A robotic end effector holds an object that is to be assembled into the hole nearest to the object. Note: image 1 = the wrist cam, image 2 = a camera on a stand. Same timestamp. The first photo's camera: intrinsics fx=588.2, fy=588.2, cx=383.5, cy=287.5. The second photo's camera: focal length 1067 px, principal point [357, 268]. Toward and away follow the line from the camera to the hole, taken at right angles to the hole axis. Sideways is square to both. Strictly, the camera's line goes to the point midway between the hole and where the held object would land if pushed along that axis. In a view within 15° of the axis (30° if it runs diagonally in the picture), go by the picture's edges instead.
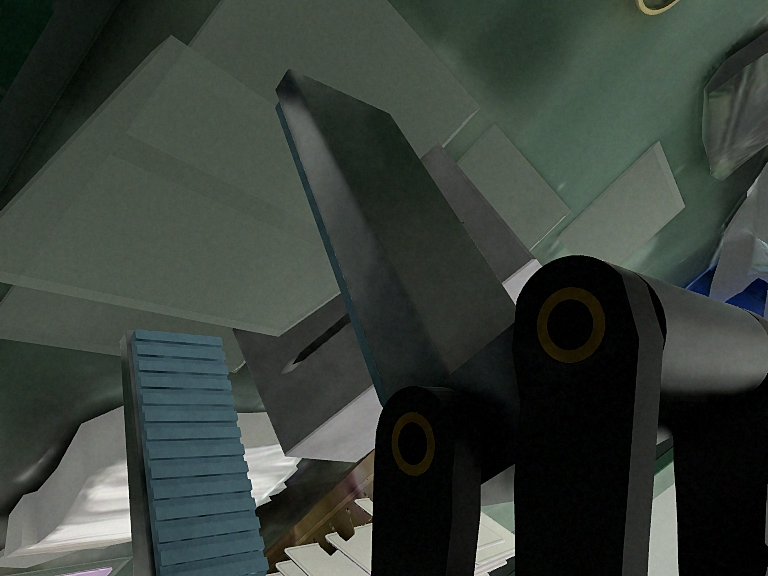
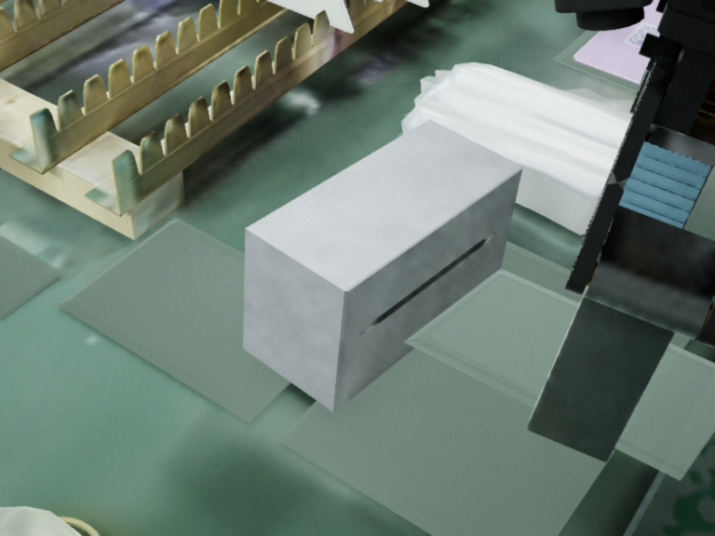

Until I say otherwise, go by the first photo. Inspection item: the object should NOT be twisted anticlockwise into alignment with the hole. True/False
False

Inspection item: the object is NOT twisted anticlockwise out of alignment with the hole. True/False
True

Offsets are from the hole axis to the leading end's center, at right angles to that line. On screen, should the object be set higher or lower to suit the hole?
lower

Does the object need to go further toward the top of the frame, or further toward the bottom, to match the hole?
Further toward the bottom

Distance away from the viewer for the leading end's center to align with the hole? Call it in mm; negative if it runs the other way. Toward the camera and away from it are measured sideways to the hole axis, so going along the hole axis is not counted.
1.5

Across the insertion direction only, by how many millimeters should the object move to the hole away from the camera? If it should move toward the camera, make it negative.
+1.5 mm
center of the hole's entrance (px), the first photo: [367, 302]
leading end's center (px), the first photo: [355, 282]
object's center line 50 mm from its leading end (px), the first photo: [230, 235]
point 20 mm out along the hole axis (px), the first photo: [331, 283]
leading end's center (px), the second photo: [455, 302]
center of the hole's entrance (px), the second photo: [432, 279]
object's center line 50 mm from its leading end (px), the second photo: [591, 366]
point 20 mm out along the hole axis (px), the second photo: [480, 308]
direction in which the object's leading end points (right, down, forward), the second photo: [-0.81, -0.38, 0.44]
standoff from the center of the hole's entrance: 12.4 mm
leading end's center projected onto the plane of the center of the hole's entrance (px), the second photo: [425, 285]
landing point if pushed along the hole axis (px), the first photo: [376, 294]

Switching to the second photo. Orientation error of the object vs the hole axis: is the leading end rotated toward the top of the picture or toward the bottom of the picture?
down
